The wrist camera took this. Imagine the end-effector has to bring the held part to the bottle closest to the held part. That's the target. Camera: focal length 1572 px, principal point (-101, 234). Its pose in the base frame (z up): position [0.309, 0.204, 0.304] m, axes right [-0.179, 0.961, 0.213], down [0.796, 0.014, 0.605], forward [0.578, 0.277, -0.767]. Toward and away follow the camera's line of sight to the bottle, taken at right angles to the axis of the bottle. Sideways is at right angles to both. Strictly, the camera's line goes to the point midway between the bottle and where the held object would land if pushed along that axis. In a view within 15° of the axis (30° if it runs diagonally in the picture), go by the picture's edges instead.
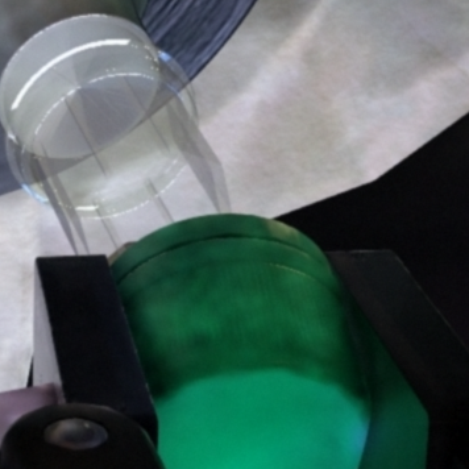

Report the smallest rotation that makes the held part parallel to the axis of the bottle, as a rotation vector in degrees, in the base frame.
[-11, -6, 0]
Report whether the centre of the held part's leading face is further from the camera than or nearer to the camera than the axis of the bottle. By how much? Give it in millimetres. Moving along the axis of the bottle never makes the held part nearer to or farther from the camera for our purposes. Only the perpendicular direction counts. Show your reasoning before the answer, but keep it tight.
Leading end at (212, 301), bottle at (151, 219)
Gap along the axis ≈ 24.6 mm
Pushed straight on, it lands at (136, 168)
Its miss has a component of 51.4 px nearer to the camera
Scale that way ≈ 6.19 px/mm
Offset = 51.4 / 6.19 = 8.3 mm
Final answer: Nearer, 8.3 mm
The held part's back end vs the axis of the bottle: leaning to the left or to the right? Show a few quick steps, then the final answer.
Leading end at (212, 301)
20 mm back along its center line: (244, 446)
If it were straight, that would be at (288, 434)
The difference has a component of 44.6 px to the left
At about 10.48 px/mm, that's 44.6 / 10.48 = 4.3 mm
Its back end leans asin(4.3 / 20) = 12° that way, so its leading end points to the right
Final answer: Left
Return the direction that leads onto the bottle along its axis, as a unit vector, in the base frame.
[0.00, 0.00, -1.00]
